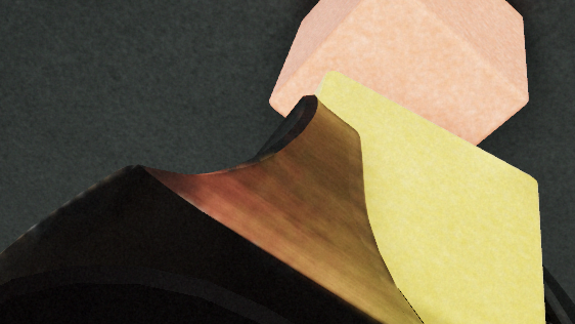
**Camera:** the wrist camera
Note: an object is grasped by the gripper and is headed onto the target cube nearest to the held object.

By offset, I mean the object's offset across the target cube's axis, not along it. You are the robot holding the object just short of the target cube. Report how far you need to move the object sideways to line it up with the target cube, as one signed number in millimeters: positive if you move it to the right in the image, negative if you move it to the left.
-0.6 mm
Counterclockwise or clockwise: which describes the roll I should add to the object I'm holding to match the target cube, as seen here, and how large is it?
Clockwise, 12°.
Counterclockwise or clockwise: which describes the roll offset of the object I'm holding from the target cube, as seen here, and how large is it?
Counterclockwise, 12°.
